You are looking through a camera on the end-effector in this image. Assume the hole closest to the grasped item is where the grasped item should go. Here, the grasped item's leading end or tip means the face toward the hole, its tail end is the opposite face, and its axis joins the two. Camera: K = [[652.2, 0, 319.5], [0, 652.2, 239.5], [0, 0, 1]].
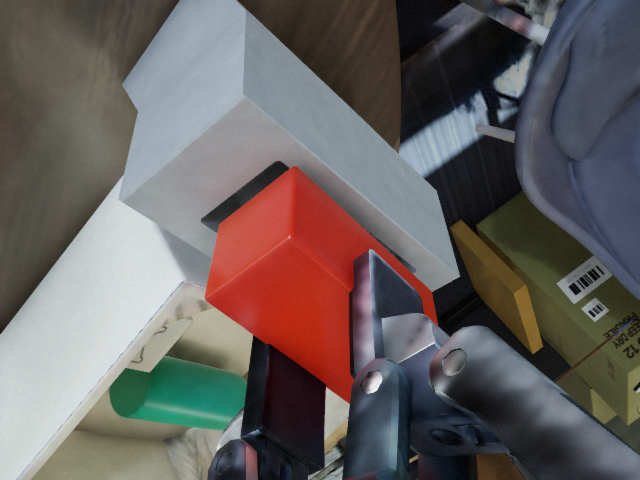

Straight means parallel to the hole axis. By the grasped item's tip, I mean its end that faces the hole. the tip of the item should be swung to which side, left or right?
left
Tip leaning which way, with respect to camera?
Away from the camera.
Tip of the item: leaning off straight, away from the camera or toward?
Away
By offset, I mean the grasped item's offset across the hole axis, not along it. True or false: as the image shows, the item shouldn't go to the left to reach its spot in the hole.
False
